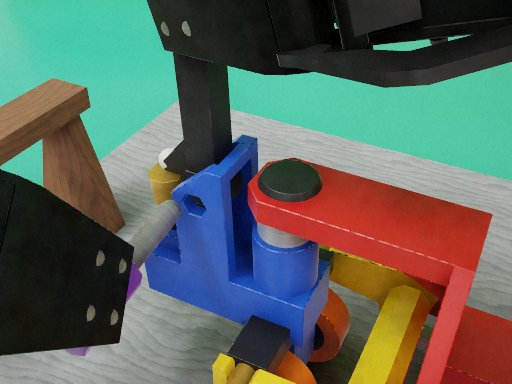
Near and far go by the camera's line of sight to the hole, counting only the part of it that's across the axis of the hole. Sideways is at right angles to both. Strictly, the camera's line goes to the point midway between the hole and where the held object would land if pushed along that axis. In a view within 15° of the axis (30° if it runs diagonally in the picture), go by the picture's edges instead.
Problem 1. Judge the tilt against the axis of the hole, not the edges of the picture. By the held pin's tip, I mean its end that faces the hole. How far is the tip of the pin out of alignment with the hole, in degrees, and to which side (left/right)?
4 degrees, left

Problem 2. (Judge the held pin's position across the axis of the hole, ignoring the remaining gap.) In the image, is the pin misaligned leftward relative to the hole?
Yes

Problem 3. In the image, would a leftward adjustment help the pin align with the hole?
No

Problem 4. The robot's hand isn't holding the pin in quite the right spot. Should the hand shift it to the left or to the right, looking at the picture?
It should shift it to the right.
